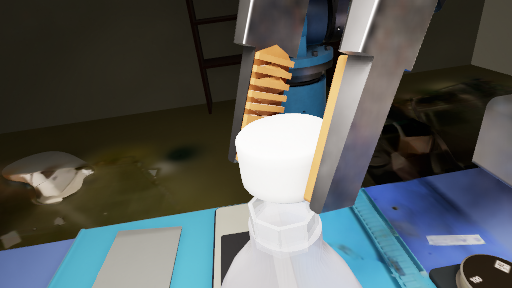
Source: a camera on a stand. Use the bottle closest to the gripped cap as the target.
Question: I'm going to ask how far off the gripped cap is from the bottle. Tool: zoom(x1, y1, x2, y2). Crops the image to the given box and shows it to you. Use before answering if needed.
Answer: zoom(210, 80, 360, 230)
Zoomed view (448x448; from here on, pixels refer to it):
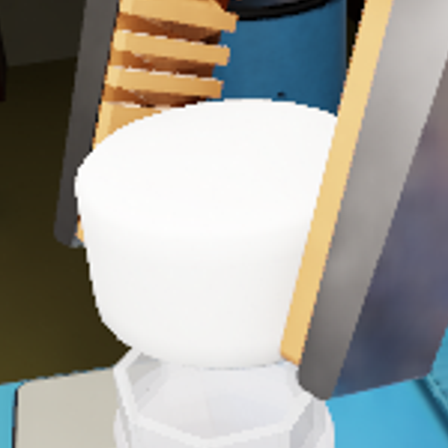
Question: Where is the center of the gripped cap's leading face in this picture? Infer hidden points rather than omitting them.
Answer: [233, 286]
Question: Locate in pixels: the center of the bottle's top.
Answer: [216, 372]
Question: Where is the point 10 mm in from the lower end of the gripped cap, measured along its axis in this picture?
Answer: [226, 206]
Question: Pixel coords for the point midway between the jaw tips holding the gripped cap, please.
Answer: [220, 292]
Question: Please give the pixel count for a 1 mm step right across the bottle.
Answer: 8.6
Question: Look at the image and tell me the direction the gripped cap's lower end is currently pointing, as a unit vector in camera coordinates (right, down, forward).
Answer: [0.13, 0.88, 0.46]
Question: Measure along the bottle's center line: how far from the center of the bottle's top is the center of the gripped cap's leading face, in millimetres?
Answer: 12 mm
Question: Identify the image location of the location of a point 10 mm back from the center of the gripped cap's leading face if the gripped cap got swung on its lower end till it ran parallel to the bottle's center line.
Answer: [227, 206]
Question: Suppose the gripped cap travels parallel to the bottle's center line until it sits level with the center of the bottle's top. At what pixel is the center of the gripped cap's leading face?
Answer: [240, 375]
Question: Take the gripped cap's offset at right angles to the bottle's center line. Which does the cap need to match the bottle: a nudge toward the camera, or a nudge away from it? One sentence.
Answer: It needs a nudge away from the camera.
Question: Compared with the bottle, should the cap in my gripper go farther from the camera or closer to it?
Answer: It should go farther from the camera.
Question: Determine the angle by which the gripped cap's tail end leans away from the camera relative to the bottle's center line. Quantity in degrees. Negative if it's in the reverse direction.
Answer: 0
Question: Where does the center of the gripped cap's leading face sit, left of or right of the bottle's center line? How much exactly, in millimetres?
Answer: 3 mm right
